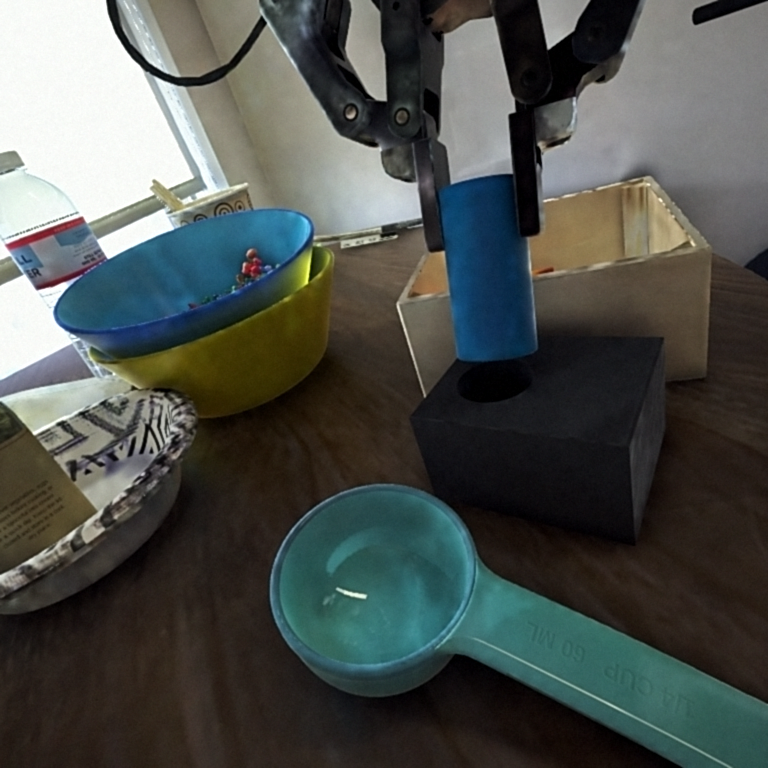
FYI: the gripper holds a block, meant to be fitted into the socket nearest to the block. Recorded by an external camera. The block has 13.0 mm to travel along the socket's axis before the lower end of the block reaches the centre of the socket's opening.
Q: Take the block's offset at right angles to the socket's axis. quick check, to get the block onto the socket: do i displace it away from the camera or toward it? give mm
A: away from the camera, 3.0 mm
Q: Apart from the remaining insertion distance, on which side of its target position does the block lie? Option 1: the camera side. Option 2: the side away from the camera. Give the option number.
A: 1
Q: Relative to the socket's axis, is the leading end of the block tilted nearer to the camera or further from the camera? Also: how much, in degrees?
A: Nearer, 20°
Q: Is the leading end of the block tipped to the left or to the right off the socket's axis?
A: Left
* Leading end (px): (496, 353)
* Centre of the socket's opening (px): (494, 379)
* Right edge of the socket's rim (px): (533, 371)
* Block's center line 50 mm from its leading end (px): (482, 213)
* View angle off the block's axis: 80°
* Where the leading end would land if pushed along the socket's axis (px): (502, 382)
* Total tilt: 20°
